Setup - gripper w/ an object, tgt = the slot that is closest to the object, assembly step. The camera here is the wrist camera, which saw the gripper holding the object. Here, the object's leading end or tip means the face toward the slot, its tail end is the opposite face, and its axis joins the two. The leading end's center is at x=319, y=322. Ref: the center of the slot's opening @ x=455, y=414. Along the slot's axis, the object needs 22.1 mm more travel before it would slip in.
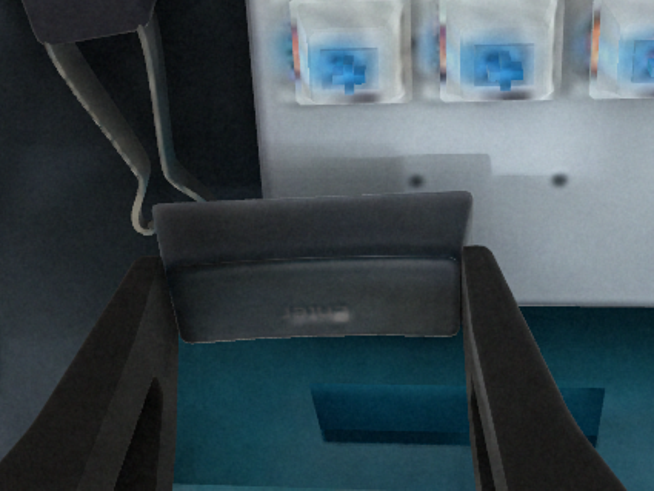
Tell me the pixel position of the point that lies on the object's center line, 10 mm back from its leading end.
x=313, y=267
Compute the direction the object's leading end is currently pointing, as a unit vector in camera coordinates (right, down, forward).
[0.12, 0.81, 0.57]
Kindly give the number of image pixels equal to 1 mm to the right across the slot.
7.0
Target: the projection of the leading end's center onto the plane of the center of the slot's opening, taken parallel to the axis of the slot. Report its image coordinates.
x=328, y=427
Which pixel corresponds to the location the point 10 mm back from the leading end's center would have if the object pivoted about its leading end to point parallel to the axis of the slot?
x=314, y=268
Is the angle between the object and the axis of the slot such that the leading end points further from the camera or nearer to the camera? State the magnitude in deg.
1° nearer
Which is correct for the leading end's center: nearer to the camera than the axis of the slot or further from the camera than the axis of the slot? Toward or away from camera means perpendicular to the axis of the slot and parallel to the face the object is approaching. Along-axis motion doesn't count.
Nearer
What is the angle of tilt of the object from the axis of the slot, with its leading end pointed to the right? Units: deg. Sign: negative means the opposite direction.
1
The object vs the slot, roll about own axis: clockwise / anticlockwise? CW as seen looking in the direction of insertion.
Anticlockwise
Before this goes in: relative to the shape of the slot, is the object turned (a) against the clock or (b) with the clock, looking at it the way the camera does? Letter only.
a
